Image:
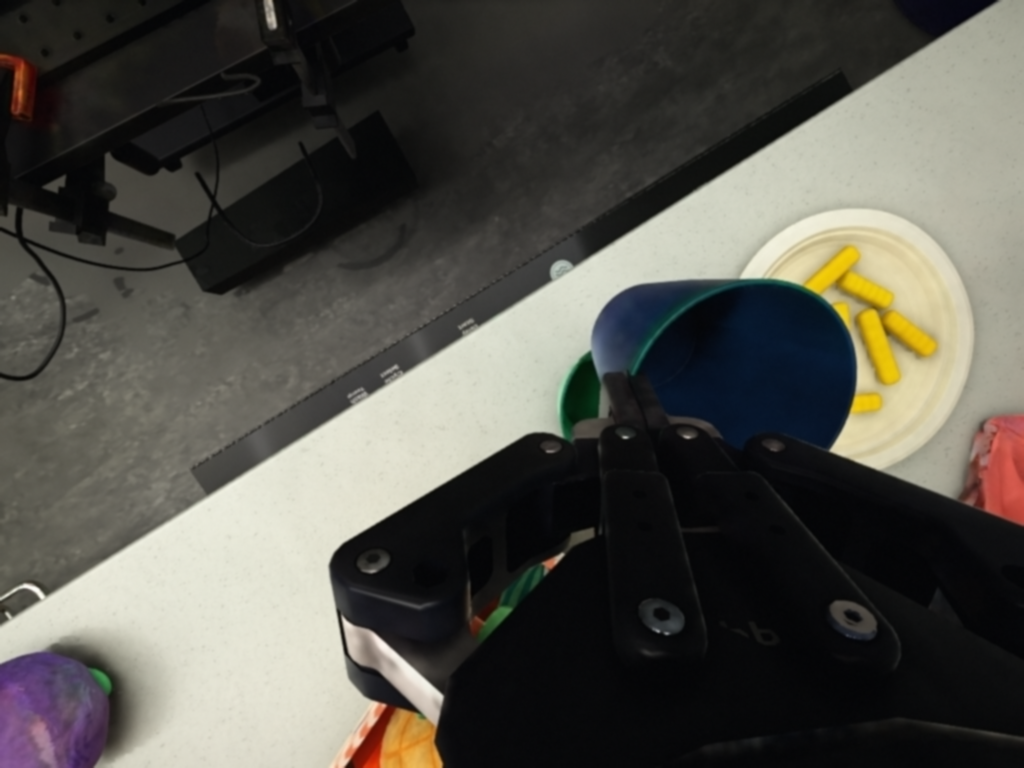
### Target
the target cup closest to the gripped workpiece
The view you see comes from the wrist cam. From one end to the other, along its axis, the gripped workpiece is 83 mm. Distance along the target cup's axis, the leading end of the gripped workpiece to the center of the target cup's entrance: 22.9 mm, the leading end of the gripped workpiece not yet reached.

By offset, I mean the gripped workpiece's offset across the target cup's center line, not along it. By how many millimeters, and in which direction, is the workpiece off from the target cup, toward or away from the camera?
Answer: 10.9 mm toward the camera

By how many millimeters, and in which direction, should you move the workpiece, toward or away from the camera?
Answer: 10.9 mm away from the camera

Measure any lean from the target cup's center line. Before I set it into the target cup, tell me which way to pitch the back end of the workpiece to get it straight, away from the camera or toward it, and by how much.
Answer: Toward the camera by 6°

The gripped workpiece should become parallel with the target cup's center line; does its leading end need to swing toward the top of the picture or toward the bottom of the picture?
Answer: down

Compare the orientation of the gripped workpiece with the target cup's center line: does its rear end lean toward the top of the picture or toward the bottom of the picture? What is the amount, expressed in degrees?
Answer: down, 14°

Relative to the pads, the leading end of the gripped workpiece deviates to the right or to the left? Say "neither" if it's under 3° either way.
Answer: left

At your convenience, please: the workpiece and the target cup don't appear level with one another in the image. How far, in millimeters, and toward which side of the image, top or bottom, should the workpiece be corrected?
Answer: Toward the bottom, 35.5 mm

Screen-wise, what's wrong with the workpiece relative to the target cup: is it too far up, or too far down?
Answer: It's too far up on the screen.
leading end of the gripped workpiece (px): (644, 338)
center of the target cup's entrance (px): (635, 411)
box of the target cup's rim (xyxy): [562, 337, 707, 484]
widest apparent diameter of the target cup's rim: 148 px
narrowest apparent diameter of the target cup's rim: 142 px
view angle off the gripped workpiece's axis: 26°
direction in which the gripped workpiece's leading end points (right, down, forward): [-0.14, -0.33, 0.93]
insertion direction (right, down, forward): [-0.09, -0.07, 0.99]
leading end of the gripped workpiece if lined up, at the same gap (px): (651, 417)
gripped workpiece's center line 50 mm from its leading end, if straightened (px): (689, 337)
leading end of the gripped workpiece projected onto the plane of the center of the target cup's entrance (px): (628, 339)
